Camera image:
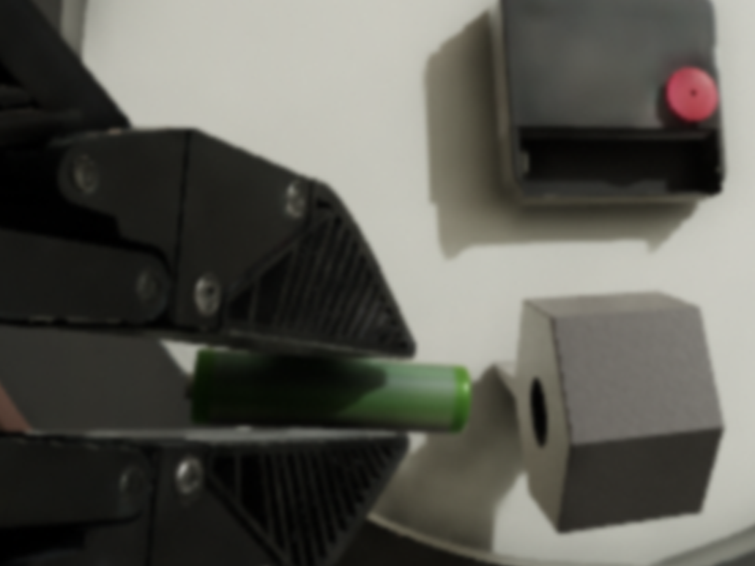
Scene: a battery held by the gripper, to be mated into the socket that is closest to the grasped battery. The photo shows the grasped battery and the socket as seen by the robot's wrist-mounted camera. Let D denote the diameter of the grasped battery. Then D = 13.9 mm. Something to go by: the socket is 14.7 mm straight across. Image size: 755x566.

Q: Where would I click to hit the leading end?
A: [465, 400]
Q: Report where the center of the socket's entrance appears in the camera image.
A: [538, 412]
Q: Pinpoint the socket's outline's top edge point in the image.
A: [535, 377]
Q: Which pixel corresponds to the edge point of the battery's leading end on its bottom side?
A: [462, 435]
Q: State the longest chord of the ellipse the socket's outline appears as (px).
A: 71 px
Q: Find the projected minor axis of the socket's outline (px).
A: 15 px
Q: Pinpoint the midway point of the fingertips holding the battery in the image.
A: [342, 393]
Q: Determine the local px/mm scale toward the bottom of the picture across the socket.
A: 4.8
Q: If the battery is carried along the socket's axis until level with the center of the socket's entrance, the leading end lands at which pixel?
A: [537, 393]
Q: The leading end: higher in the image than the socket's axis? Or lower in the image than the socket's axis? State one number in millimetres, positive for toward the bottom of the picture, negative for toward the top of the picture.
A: -4
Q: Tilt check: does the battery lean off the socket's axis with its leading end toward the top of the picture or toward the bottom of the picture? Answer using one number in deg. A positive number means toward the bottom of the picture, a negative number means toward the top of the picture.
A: 8
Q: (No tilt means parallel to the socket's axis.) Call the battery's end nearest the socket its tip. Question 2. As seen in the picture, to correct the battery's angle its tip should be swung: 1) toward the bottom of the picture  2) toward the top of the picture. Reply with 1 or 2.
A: 2
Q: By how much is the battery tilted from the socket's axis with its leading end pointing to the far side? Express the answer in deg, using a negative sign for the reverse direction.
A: 4
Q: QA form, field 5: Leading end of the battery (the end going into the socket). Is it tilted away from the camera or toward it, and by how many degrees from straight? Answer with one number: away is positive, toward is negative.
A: 4°
